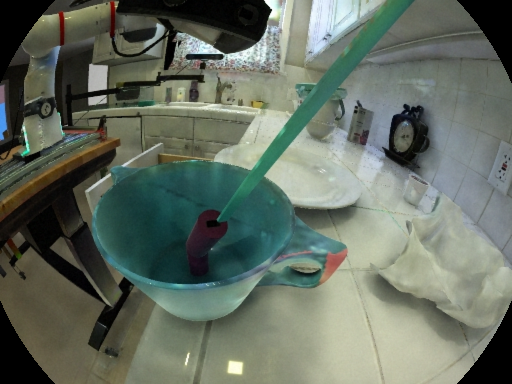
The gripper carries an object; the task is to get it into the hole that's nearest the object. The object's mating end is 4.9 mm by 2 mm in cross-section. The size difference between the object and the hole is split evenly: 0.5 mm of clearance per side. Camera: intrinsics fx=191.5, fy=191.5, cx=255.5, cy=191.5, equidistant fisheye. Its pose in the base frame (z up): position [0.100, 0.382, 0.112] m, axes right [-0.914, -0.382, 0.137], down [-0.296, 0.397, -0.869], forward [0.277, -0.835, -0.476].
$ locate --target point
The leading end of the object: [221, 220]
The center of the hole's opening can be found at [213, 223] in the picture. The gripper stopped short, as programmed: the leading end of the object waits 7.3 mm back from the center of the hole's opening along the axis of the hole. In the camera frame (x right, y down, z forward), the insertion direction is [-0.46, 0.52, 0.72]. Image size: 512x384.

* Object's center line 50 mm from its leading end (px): [298, 127]
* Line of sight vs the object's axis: 30.2°
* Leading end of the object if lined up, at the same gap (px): [218, 216]
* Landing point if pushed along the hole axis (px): [216, 227]
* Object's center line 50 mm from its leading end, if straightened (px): [297, 125]
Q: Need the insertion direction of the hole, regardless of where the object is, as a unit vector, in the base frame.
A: [0.46, -0.22, -0.86]
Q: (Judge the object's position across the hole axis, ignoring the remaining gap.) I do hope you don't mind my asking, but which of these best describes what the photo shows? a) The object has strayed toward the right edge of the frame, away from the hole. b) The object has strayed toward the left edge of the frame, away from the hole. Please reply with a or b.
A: a
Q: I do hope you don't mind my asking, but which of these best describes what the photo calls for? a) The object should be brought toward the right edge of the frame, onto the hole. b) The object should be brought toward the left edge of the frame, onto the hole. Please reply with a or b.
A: b
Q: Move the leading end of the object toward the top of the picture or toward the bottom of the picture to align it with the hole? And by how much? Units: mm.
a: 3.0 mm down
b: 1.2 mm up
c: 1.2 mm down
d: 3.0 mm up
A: b
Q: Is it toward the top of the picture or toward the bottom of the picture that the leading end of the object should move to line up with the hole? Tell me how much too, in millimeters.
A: Up, 1.2 mm
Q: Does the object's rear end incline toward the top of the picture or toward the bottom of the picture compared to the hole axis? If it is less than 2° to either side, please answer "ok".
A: ok
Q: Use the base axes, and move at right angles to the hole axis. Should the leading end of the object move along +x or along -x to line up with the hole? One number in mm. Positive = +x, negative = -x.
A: 1.9
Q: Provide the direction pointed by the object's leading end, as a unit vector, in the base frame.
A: [0.47, -0.23, -0.85]
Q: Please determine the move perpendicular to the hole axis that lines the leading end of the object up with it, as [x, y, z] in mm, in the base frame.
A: [1.9, -0.1, 1.0]
